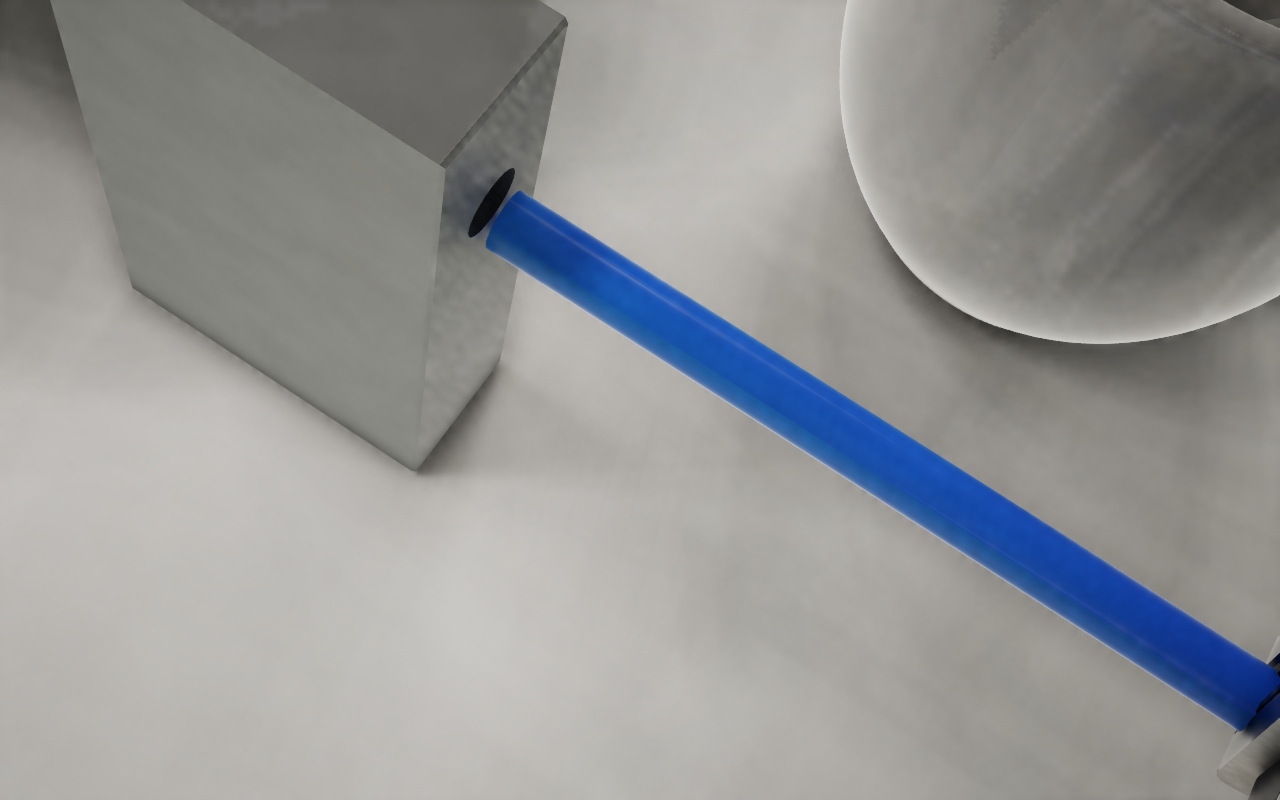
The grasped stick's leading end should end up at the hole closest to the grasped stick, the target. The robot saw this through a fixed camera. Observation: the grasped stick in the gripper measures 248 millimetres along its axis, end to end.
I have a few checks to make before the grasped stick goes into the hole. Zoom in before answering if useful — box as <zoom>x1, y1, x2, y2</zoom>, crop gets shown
<zoom>400, 60, 700, 360</zoom>
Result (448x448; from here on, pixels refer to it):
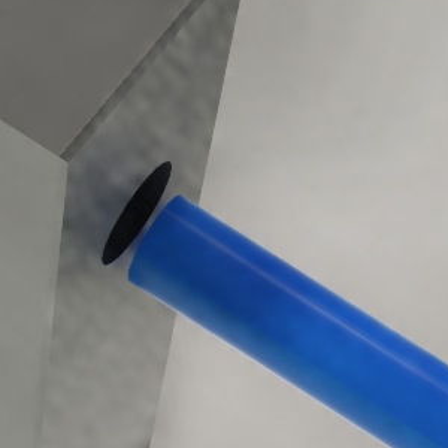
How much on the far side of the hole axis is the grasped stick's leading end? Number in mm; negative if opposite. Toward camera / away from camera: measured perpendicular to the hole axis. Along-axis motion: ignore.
4
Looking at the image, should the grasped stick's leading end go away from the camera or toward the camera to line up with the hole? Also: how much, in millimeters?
toward, 4 mm
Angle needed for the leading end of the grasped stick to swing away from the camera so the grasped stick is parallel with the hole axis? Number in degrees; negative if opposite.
-0.9
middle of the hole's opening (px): x=137, y=213
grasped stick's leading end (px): x=153, y=237
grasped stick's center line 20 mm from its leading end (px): x=363, y=373
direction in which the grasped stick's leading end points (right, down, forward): [-0.83, -0.55, 0.10]
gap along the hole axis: 1 mm
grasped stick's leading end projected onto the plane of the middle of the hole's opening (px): x=140, y=228
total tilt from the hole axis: 1.0°
